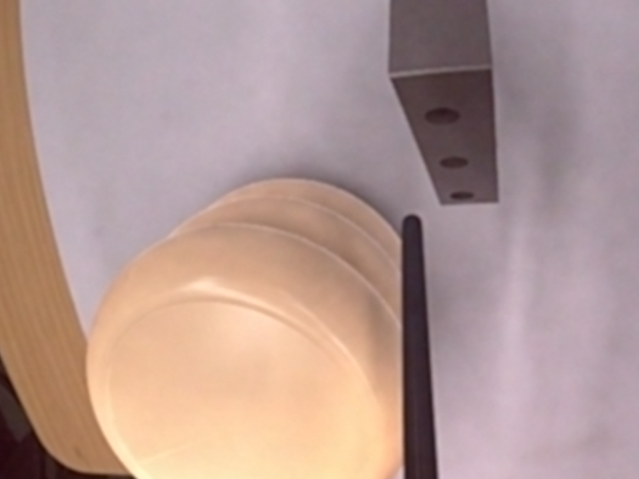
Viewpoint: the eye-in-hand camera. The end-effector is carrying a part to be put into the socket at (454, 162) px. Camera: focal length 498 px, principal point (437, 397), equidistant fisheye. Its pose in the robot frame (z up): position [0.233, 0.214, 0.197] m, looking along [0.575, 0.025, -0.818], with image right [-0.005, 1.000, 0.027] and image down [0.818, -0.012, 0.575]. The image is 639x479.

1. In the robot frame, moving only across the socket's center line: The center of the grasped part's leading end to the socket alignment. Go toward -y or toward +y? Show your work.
Move to the right ≈ 9.3 mm, along [-0.02, 1.00, 0.01]
Move further from the camera ≈ 2.8 mm, along [0.54, 0.03, -0.84]
y: 9.3 × 1.0 + 2.8 × 0.03 = 9.4 mm
=> +y

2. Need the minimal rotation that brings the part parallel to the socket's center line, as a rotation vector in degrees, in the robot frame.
[0, 8, -1]

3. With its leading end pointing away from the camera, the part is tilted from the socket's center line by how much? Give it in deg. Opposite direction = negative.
8

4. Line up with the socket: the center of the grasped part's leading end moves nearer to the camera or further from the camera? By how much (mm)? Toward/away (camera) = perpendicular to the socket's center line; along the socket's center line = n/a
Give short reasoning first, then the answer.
Leading end at (411, 215), socket at (454, 162)
Gap along the axis ≈ 13.4 mm
Pushed straight in, it lands at (411, 158)
Its miss has a component of 5.2 px nearer to the camera
Scale that way ≈ 1.87 px/mm
Offset = 5.2 / 1.87 = 2.8 mm
=> 2.8 mm further

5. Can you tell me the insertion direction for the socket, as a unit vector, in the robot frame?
[-0.84, -0.01, -0.54]

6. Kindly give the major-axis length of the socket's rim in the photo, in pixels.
29

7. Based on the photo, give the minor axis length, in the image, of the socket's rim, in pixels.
12

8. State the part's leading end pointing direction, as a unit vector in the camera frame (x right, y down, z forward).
[-0.04, -0.99, 0.11]

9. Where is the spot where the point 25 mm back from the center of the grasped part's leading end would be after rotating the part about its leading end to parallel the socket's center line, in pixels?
(413, 332)

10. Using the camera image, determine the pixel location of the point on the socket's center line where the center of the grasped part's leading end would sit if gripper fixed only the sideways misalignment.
(455, 218)
